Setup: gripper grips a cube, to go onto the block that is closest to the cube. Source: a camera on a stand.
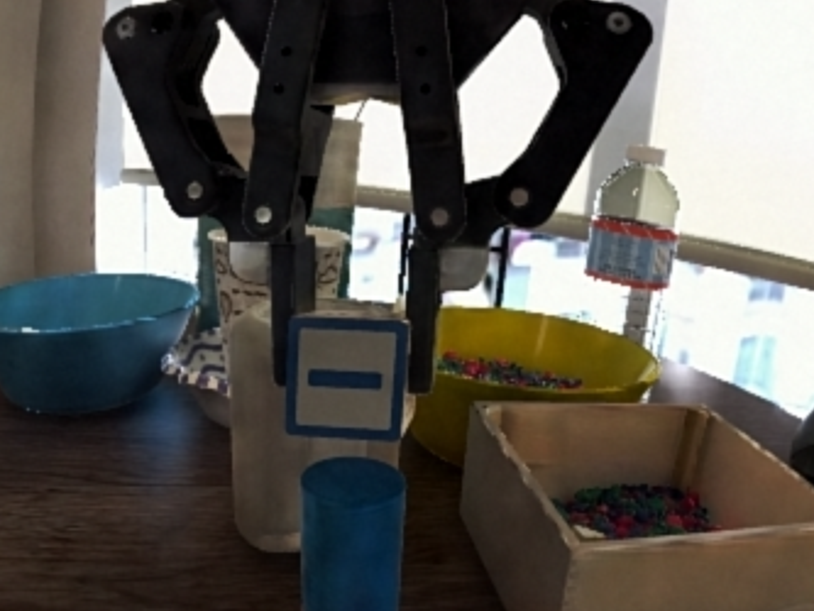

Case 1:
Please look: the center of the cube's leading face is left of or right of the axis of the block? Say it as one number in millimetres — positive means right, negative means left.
-0.6
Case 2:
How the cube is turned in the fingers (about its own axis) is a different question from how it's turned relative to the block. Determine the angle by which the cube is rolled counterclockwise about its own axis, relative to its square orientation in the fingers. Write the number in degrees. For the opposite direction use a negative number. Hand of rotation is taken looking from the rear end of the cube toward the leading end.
0
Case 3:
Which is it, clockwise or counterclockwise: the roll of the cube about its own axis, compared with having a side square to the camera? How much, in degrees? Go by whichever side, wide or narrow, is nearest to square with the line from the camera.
Clockwise, 11 degrees
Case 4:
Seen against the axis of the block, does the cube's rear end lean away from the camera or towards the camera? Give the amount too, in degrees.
Away, 10 degrees
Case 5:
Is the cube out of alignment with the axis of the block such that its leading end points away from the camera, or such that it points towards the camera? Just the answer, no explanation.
Towards
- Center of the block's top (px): (353, 477)
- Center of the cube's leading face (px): (353, 425)
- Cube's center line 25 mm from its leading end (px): (356, 332)
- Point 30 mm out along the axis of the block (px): (358, 374)
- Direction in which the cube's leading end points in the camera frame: [-0.06, 0.97, 0.22]
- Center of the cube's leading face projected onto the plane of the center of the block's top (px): (351, 477)
